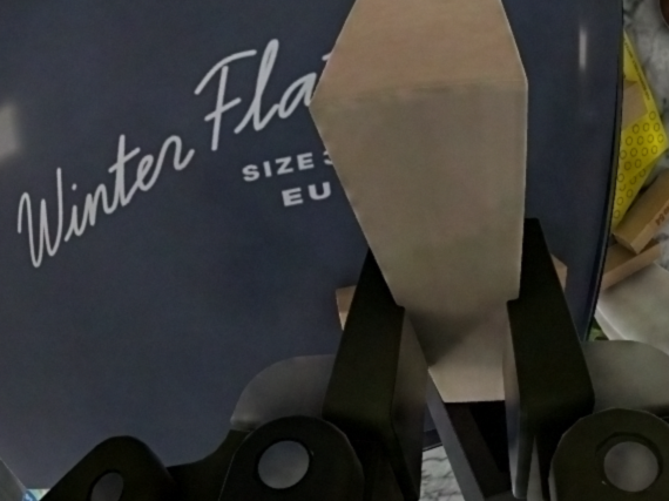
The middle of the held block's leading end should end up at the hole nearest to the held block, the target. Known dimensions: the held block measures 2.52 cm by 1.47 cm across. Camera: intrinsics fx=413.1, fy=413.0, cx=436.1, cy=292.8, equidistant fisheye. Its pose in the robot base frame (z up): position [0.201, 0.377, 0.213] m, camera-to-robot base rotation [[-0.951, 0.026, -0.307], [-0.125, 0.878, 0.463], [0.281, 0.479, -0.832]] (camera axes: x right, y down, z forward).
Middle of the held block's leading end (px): [474, 349]
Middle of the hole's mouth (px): [508, 429]
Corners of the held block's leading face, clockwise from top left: [443, 303], [502, 299], [509, 400], [443, 403]
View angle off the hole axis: 40°
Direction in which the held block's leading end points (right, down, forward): [0.14, 0.49, 0.86]
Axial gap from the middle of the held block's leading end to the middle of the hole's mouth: 30 mm
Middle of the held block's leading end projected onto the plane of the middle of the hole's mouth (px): [475, 432]
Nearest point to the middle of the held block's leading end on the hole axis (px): [513, 346]

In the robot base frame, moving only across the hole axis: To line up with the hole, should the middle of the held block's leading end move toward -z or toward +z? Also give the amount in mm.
2 mm +z

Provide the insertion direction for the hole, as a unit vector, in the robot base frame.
[-0.20, 0.98, 0.00]

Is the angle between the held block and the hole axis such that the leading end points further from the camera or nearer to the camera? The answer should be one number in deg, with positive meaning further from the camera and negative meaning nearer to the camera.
+29

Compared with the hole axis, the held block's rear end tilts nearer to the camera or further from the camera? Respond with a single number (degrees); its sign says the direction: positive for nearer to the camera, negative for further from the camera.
+29

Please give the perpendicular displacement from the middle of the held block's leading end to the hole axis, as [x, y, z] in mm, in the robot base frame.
[-8.7, -1.8, 2.4]

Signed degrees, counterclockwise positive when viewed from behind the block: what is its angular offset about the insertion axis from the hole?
-19

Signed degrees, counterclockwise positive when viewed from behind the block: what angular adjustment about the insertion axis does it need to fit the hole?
+19

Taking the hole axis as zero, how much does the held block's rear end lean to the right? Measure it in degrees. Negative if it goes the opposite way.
-1

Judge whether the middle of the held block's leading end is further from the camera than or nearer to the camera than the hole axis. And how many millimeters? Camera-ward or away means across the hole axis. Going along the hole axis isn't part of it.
1 mm nearer
